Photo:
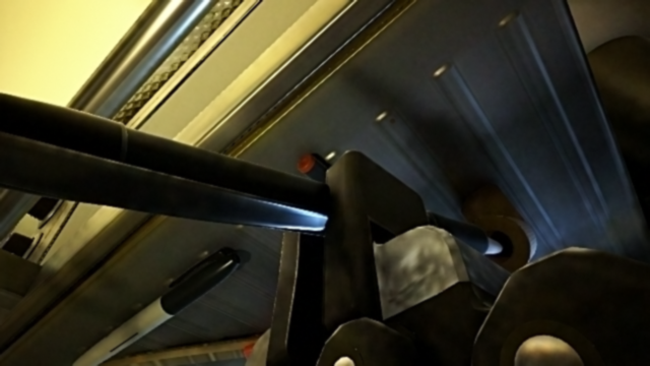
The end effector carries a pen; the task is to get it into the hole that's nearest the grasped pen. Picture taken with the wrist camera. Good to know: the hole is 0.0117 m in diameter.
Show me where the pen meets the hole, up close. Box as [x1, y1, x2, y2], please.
[430, 160, 540, 270]
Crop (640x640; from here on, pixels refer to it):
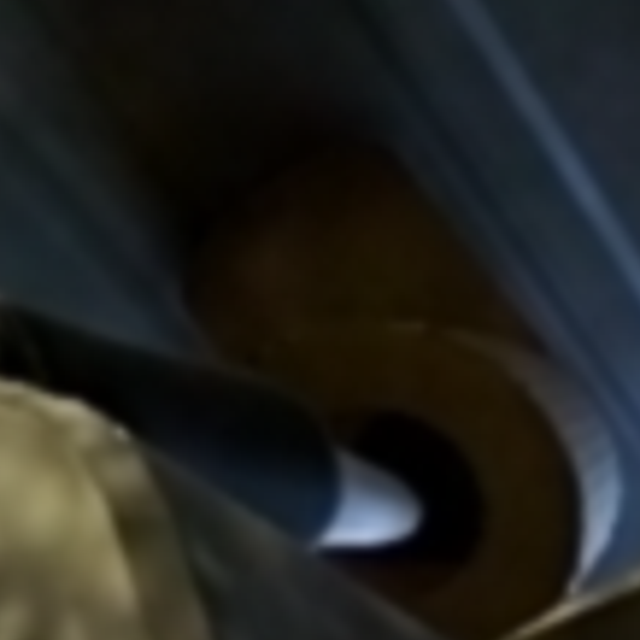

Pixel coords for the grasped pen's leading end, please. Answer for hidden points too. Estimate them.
[397, 511]

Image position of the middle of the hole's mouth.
[375, 505]

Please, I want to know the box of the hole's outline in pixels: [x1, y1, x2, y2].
[272, 407, 482, 603]

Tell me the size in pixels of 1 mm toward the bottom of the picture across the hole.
16.8

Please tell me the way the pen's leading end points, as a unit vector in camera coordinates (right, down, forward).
[0.71, 0.20, 0.67]

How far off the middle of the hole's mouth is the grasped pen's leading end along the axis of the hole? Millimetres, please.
Can't tell exactly from nearly end-on: about 0 to 10 mm. A look from the side would help.

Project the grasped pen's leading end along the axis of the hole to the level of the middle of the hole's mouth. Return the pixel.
[406, 507]

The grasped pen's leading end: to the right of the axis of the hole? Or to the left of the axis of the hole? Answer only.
Right

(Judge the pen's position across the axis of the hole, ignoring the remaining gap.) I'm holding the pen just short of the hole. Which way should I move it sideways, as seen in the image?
Left.

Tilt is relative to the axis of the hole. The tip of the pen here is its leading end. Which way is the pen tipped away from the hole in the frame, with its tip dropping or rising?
dropping

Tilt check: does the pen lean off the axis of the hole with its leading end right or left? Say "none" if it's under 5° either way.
Right
